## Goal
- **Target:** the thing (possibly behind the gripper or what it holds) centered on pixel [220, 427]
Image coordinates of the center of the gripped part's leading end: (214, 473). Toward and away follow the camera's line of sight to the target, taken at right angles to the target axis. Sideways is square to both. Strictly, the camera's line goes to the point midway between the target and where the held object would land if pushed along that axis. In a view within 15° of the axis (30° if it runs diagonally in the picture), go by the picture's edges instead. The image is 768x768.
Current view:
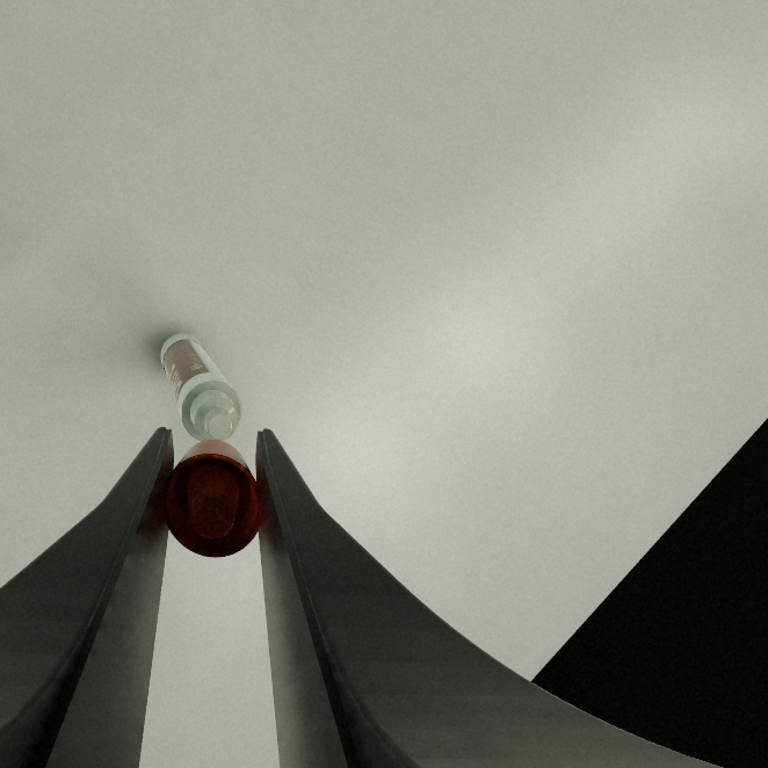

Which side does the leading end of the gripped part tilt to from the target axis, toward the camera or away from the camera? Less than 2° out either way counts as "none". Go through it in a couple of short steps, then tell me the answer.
Leading end at (214, 473)
20 mm back along its center line: (206, 505)
If it were straight, that would be at (233, 510)
The difference has a component of 17.5 px toward the camera
At about 5.21 px/mm, that's 17.5 / 5.21 = 3.4 mm
Its back end leans asin(3.4 / 20) = 10° that way, so its leading end points away from the camera
Answer: away
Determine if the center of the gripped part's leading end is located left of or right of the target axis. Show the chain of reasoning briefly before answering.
Leading end at (214, 473), target at (220, 427)
Gap along the axis ≈ 24.0 mm
Pushed straight on, it lands at (197, 440)
Its miss has a component of 26.0 px left
Scale that way ≈ 4.02 px/mm
Offset = 26.0 / 4.02 = 6.5 mm
Answer: left
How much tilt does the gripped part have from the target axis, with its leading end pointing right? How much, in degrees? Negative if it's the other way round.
11
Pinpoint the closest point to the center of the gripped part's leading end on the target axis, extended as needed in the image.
(240, 457)
